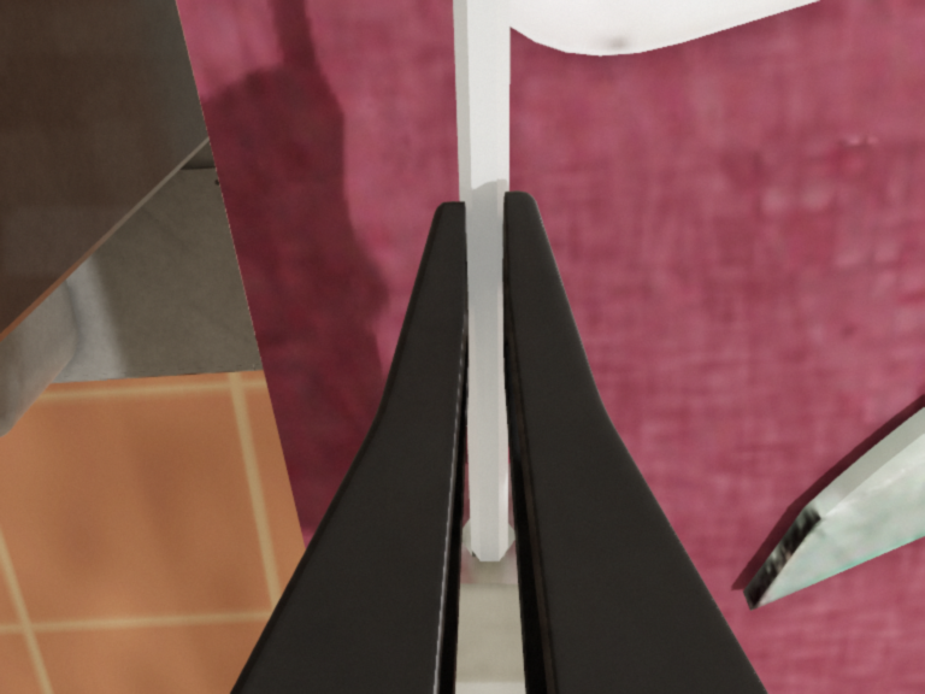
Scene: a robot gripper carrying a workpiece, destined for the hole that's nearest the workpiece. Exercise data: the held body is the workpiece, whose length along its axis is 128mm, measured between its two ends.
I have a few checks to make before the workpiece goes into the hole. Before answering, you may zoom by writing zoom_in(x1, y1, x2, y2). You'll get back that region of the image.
zoom_in(350, 430, 560, 640)
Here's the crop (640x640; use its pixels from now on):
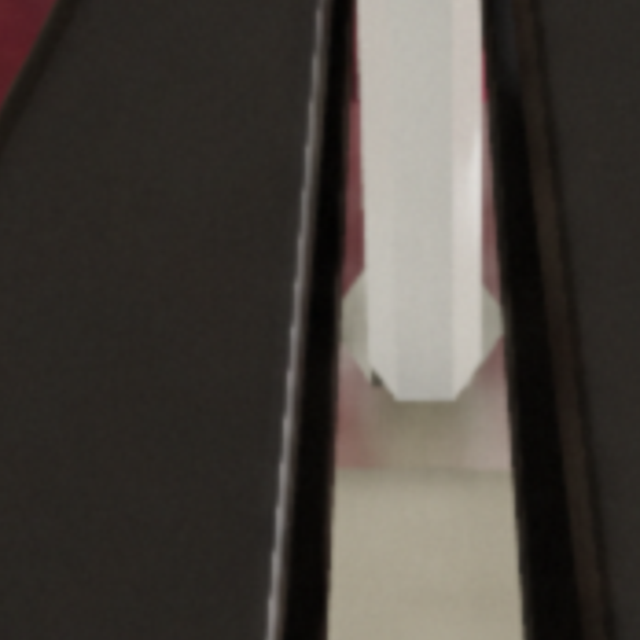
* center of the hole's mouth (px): (419, 320)
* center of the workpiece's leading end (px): (424, 361)
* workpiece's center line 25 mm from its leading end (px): (420, 40)
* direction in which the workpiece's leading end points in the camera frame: [0.03, 0.77, 0.64]
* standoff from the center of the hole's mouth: 1 mm
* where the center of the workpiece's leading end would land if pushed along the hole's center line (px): (424, 368)
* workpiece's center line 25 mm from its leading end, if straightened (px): (433, 36)
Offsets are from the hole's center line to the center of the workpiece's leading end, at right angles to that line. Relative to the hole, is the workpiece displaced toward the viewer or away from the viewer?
Toward the viewer
